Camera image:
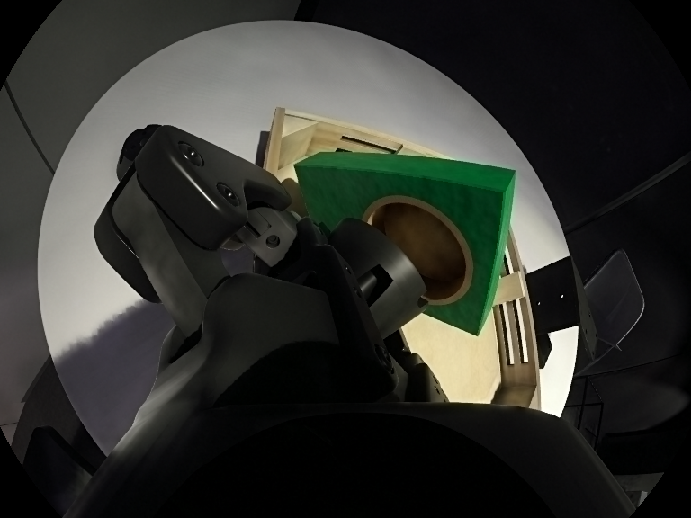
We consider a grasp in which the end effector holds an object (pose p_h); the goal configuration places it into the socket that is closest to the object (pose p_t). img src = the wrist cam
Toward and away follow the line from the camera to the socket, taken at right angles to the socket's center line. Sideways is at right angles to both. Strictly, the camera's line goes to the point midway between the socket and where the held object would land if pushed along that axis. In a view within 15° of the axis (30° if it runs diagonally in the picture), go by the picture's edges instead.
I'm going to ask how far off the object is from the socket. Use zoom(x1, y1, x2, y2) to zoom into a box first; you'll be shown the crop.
zoom(280, 140, 540, 400)
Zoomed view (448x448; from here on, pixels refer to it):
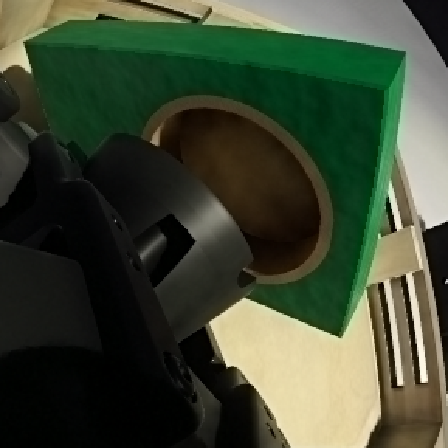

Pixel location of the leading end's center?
(172, 220)

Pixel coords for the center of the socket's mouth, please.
(227, 199)

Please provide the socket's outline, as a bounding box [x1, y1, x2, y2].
[148, 107, 319, 275]

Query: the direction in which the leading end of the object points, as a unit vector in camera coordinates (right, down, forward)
[0.72, -0.63, 0.29]

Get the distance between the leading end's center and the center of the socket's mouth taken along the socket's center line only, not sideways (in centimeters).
1.90 cm

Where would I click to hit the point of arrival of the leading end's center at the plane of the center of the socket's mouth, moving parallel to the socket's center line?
(206, 185)

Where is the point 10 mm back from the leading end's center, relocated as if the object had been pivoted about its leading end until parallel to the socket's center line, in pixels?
(152, 240)

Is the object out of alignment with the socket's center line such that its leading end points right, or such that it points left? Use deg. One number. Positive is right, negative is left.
+2

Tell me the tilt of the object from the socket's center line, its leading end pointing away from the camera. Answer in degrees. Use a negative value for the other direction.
-14
